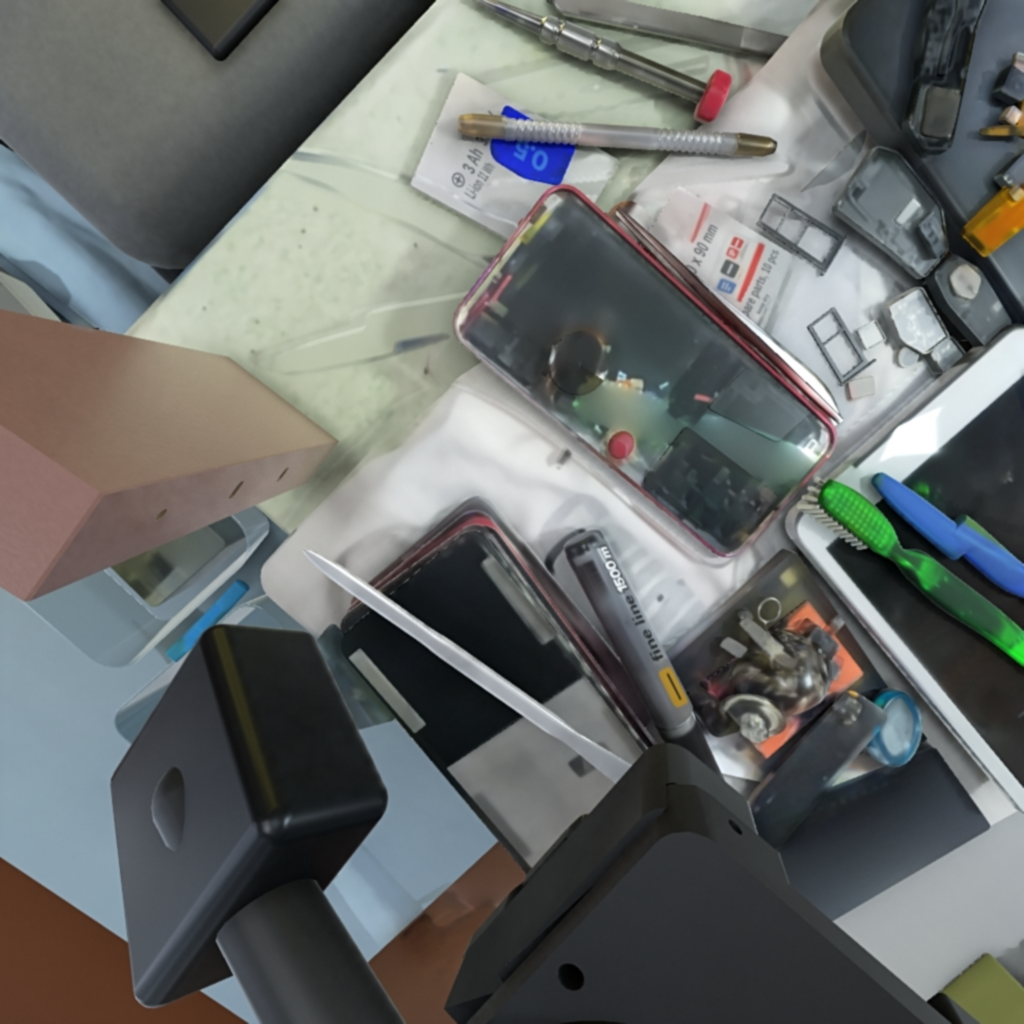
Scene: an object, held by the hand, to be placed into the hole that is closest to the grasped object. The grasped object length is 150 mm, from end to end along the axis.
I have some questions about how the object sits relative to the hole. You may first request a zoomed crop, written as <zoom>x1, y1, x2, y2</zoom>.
<zoom>160, 390, 410, 640</zoom>
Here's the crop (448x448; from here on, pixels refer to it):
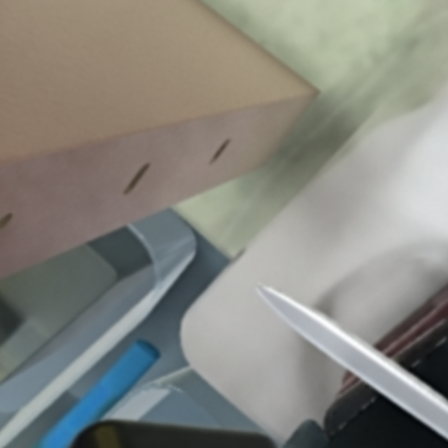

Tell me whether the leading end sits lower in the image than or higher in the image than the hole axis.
Lower

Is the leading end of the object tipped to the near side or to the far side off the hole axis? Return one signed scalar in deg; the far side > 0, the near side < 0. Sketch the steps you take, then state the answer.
If it were straight, the object would be seen about 85° from end-on
It's seen about 81° from end-on
Its tail end leans 85 - 81 = 4° to the near side, so its leading end points to the far side
Answer: +4

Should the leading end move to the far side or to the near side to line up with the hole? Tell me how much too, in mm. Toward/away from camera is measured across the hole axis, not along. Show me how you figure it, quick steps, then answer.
Leading end at (256, 285), hole at (136, 178)
Gap along the axis ≈ 26.2 mm
Pushed straight in, it lands at (124, 191)
Its miss has a component of 0.0 px to the near side
Scale that way ≈ 1.53 px/mm
Offset = 0.0 / 1.53 = 0.0 mm
Answer: 0.0 mm

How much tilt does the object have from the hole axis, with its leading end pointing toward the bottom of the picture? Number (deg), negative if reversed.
0

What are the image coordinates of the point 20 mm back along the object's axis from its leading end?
(353, 353)

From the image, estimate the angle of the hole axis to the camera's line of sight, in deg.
76

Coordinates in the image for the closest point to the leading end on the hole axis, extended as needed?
(267, 272)

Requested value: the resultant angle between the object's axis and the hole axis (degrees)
4
